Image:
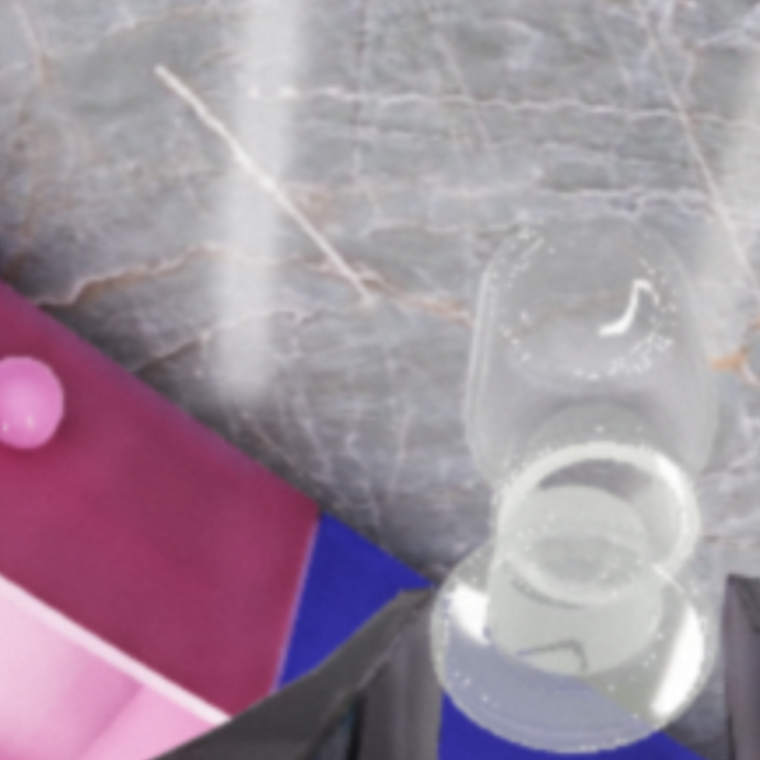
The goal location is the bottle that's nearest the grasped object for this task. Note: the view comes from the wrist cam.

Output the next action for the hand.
Tilt the grasped object's rear end 4° away from the camera, pivoting on its leading end. Shift the grasped object 4.1 mm right and 2.8 mm away from the camera. Then push it straight in.
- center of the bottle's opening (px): x=599, y=527
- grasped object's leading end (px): x=572, y=550
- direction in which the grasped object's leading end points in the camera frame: [-0.03, -0.54, 0.84]
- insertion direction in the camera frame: [-0.04, -0.60, 0.80]
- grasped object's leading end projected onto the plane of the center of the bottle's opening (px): x=571, y=514
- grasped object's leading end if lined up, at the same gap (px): x=601, y=563
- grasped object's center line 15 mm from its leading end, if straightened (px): x=575, y=618
